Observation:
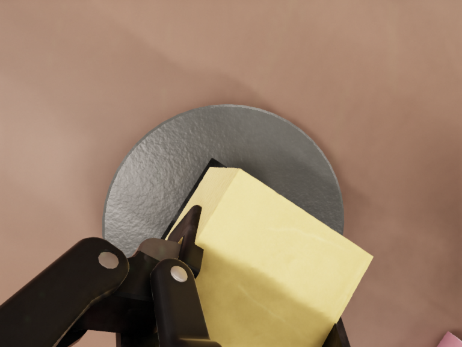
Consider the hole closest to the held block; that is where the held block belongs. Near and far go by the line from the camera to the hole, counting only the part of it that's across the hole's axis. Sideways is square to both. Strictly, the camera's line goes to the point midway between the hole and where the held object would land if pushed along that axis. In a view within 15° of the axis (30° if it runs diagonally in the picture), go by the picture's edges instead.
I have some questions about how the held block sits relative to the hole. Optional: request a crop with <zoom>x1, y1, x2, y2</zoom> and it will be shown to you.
<zoom>140, 70, 390, 320</zoom>
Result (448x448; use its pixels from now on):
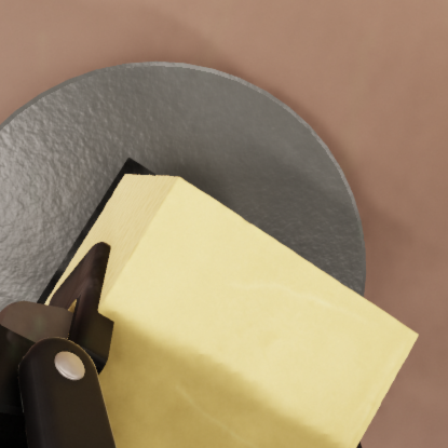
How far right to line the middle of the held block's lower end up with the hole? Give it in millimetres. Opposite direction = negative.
3.4
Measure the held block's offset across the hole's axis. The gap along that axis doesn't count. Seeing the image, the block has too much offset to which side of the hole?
The left
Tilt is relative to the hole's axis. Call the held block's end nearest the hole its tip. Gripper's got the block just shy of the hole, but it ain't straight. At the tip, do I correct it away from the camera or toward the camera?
Toward
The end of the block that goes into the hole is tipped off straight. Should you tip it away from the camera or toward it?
toward
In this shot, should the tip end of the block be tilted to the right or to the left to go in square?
It should be tilted to the right.
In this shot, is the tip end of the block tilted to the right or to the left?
It's tilted to the left.
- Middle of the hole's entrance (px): (159, 284)
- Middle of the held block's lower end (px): (160, 317)
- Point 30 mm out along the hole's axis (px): (171, 314)
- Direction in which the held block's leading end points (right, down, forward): [-0.24, -0.02, 0.97]
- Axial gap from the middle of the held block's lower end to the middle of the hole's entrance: 31.1 mm
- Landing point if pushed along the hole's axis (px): (149, 286)
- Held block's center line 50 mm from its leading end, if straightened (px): (189, 401)
